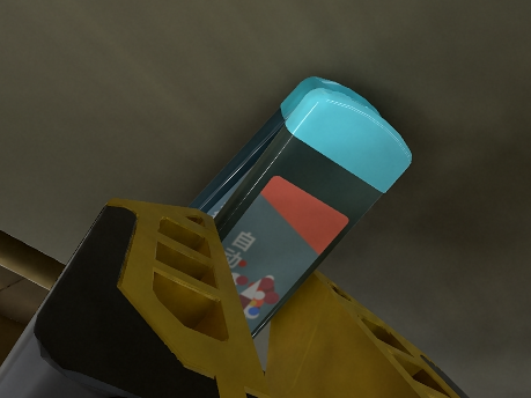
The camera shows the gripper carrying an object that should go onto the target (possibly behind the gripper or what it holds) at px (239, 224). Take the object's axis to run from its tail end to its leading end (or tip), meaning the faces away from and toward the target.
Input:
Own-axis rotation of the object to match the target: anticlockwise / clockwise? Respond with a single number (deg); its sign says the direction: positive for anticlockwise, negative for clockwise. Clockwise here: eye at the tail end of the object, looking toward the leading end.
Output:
0
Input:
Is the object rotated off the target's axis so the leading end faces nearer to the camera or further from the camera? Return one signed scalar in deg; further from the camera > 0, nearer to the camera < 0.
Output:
18
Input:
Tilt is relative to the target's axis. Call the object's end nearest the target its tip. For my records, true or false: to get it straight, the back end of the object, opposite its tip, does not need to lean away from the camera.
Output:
False
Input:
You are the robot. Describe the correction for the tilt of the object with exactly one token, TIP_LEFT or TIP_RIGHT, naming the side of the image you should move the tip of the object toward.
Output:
TIP_RIGHT
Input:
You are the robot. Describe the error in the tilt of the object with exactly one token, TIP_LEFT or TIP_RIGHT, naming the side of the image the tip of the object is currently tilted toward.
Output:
TIP_LEFT
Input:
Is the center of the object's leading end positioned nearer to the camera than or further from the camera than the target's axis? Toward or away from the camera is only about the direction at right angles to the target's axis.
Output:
Nearer
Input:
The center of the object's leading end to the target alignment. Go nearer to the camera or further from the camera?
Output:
Further
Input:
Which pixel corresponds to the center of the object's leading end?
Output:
(239, 263)
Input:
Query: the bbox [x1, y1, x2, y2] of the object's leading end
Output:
[103, 90, 397, 394]
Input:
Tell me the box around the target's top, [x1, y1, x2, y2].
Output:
[133, 93, 389, 304]
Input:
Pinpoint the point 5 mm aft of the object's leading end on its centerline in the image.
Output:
(240, 276)
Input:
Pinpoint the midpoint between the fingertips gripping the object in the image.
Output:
(244, 257)
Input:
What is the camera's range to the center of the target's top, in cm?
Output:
12.4 cm
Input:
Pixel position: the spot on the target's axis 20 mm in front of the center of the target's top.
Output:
(240, 283)
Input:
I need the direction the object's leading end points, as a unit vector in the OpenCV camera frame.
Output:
[-0.07, -0.33, 0.94]
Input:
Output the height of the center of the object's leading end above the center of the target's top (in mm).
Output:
16.2 mm
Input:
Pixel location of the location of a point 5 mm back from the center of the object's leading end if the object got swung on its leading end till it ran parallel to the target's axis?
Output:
(239, 280)
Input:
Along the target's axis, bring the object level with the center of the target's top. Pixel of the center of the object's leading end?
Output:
(238, 217)
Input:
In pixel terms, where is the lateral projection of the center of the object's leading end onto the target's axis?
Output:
(240, 270)
